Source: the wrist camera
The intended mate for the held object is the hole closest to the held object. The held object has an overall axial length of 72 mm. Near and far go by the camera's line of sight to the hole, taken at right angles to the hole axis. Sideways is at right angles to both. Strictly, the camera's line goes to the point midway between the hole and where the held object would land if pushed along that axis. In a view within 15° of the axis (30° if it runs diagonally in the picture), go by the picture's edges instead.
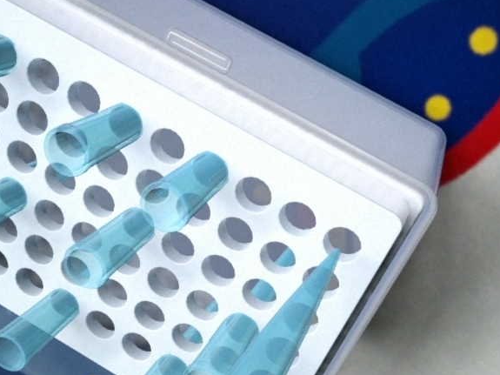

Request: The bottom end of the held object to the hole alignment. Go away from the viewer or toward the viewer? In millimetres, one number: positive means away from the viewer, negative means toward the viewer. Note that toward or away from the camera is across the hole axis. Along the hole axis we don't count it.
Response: 0

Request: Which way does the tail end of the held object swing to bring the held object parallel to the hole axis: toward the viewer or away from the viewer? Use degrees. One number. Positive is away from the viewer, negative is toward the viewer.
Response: 3

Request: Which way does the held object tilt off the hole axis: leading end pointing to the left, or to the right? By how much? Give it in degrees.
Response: 3 degrees right

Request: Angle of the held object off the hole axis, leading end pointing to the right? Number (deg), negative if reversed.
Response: 3

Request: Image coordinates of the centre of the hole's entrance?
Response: (342, 245)

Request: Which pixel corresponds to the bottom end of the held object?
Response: (337, 251)

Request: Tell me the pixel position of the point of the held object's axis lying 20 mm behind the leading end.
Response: (307, 298)

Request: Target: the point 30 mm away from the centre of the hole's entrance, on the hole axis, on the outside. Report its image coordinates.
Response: (298, 331)

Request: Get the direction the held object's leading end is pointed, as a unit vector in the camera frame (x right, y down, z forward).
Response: [0.29, -0.24, 0.93]

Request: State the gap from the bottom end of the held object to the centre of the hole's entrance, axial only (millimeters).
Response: 2

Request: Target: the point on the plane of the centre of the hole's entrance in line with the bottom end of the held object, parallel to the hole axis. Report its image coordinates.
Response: (340, 246)

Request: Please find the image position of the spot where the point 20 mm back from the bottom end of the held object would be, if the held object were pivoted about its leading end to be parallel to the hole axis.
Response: (309, 306)
